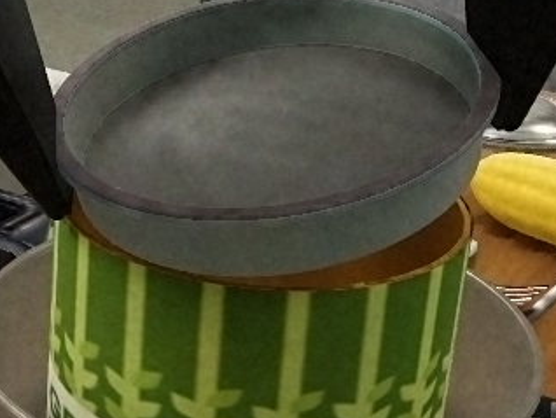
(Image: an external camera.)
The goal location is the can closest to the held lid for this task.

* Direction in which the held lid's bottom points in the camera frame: [0.13, 0.86, 0.50]
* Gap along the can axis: 10 mm
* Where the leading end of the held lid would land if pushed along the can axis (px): [271, 210]

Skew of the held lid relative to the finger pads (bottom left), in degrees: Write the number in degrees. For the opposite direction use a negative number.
0
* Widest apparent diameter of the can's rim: 401 px
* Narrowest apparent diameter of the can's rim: 154 px
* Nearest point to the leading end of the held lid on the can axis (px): [269, 136]

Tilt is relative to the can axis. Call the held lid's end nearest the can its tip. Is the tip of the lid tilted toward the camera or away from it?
away

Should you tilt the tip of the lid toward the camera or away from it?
toward
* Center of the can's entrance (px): [264, 195]
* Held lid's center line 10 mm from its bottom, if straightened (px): [282, 83]

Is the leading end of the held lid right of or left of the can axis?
Right

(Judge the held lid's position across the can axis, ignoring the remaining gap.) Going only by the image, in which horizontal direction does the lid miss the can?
Rightward

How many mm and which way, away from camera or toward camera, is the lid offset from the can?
6 mm toward the camera.
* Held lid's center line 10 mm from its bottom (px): [268, 90]

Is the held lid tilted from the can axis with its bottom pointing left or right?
Right

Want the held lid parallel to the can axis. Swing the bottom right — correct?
No
